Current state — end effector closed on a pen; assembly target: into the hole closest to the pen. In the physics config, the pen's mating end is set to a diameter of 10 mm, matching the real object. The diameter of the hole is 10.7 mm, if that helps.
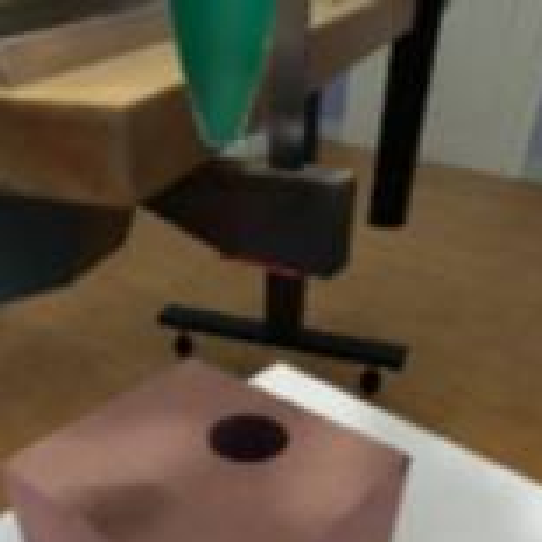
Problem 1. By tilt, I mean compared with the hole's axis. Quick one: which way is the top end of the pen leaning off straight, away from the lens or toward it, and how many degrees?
Away from the lens, 7°
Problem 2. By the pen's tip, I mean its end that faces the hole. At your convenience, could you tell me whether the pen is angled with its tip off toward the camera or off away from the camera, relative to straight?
Toward
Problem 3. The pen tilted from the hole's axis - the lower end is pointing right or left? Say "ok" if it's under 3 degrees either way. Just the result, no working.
ok
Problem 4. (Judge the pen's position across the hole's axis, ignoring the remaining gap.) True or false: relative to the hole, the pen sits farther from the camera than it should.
False
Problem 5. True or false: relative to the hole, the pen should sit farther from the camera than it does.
True
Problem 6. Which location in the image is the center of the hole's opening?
(248, 437)
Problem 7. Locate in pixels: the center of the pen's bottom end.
(221, 145)
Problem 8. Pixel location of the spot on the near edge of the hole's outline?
(248, 462)
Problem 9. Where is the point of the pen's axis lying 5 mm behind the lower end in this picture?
(222, 79)
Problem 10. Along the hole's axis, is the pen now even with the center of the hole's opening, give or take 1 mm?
no
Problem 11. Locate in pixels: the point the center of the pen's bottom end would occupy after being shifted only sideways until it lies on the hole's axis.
(252, 137)
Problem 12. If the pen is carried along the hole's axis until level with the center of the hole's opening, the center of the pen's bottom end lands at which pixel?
(226, 450)
